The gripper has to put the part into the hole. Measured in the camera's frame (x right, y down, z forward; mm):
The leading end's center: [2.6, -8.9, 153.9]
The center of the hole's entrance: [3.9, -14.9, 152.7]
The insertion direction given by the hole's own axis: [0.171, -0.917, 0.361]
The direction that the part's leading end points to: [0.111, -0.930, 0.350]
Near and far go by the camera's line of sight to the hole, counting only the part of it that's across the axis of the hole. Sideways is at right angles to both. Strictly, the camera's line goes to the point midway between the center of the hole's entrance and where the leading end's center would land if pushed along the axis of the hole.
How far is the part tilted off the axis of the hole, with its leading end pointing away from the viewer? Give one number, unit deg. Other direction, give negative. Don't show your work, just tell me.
-1
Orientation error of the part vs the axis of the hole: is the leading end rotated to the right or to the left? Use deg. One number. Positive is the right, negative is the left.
-4
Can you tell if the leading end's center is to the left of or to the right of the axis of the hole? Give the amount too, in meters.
0.0002 m left
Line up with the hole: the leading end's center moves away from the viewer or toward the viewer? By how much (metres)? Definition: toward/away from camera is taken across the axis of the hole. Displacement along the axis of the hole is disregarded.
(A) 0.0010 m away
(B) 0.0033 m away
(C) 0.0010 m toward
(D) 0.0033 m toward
D
